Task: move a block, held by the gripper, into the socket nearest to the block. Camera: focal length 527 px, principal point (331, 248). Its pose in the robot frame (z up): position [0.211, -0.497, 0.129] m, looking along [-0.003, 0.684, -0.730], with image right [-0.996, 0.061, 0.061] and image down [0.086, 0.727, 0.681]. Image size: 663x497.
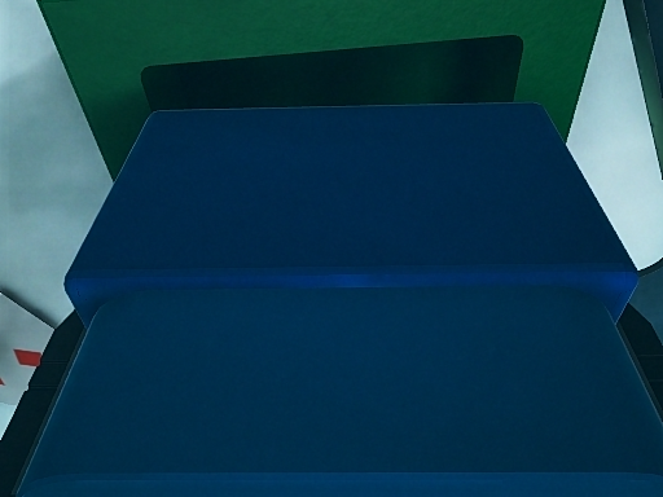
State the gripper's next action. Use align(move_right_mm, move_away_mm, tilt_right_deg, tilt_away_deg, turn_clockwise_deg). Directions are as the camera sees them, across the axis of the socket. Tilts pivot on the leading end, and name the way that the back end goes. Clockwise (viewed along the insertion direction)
align(0.0, -1.3, 4, 0, -2)

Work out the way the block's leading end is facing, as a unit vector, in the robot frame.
[-0.07, 0.00, -1.00]

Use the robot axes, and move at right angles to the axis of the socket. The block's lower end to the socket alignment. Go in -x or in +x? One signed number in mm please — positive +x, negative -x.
0.1

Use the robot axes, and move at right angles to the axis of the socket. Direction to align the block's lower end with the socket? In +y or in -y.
-y

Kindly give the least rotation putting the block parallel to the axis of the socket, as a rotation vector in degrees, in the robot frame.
[0, -4, 0]

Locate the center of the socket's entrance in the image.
(341, 203)

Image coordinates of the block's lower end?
(346, 246)

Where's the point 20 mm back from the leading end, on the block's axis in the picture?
(347, 326)

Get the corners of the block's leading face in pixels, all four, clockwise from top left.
(148, 106), (544, 97), (479, 340), (218, 342)

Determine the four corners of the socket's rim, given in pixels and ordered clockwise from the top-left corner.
(136, 66), (526, 33), (476, 294), (218, 316)

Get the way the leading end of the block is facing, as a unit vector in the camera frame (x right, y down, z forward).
[0.01, -0.69, 0.73]

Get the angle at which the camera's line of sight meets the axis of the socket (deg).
38 degrees

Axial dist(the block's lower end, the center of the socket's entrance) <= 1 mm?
No

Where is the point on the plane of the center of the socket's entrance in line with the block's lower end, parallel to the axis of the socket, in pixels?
(341, 208)

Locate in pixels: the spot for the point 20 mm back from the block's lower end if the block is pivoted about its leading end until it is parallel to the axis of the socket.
(355, 325)

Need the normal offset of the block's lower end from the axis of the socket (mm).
1.3 mm
